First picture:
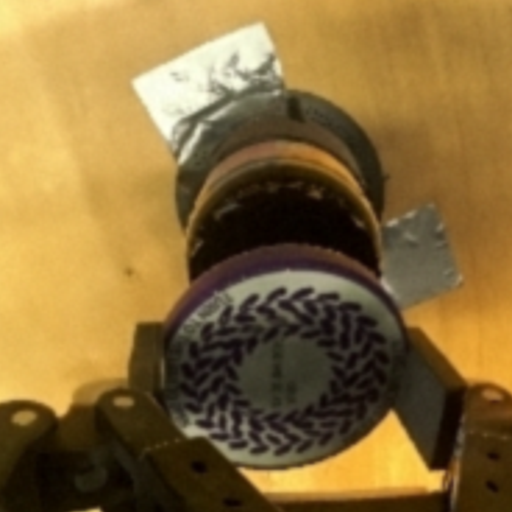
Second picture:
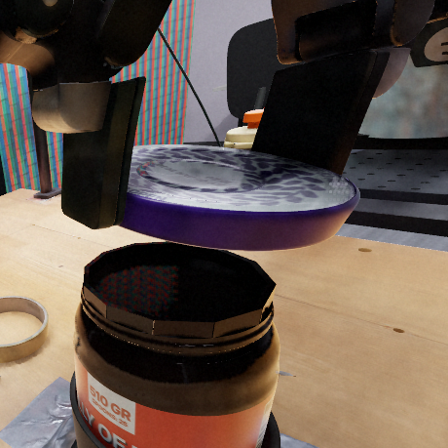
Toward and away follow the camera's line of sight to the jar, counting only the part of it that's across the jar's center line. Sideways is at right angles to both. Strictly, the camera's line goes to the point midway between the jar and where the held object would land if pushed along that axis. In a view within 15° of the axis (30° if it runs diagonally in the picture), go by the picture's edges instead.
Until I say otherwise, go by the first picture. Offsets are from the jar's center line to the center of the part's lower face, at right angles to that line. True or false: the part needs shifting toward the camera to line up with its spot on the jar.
True
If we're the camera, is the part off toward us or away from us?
away from us
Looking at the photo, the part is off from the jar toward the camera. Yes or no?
No
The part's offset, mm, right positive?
-1.8 mm
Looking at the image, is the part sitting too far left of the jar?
Yes
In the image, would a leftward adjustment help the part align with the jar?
No
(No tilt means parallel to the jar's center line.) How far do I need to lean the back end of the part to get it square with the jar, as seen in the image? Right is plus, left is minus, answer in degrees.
-8°
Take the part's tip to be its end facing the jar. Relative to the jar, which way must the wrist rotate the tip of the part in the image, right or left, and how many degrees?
Right, 8 degrees
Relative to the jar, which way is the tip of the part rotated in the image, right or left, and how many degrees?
Left, 8 degrees
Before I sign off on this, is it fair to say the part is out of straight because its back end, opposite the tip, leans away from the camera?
Yes
